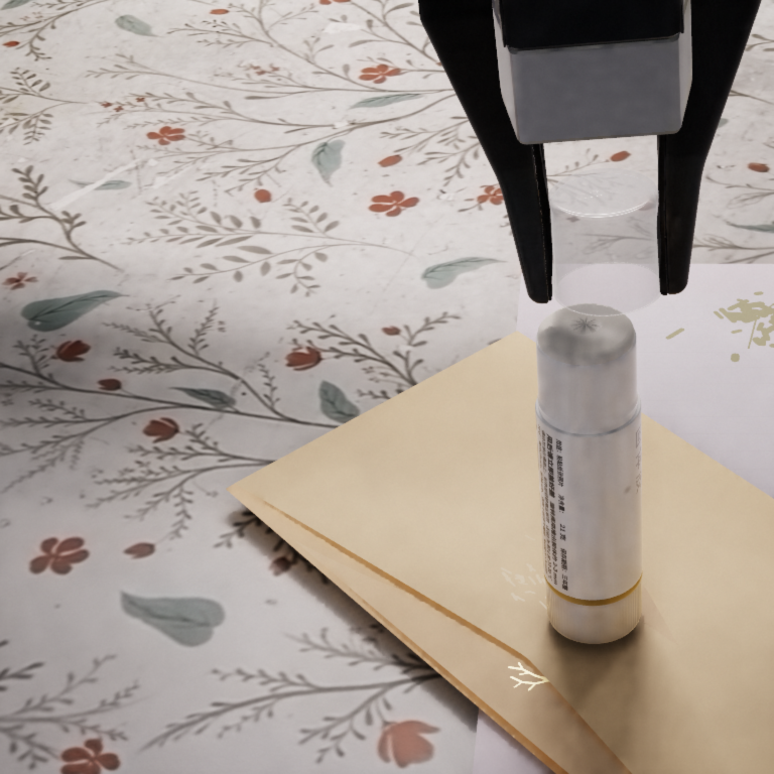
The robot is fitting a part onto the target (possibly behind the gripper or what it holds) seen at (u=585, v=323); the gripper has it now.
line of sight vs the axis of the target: 54.3°
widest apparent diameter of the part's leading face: 112 px
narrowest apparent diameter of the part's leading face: 55 px
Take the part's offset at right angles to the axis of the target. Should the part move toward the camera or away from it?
toward
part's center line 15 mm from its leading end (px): (605, 231)
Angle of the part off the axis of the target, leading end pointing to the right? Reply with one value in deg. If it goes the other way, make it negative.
+2.0
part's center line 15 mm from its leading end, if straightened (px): (607, 234)
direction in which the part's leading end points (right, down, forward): [0.11, 0.84, 0.52]
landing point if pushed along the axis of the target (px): (608, 306)
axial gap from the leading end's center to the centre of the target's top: 0.50 cm
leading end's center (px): (608, 288)
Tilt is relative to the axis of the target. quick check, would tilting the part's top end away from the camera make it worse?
yes
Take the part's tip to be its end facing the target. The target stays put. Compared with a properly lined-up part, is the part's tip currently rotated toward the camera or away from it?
The tip is rotated 5.3° toward the camera.
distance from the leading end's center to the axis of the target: 0.88 cm
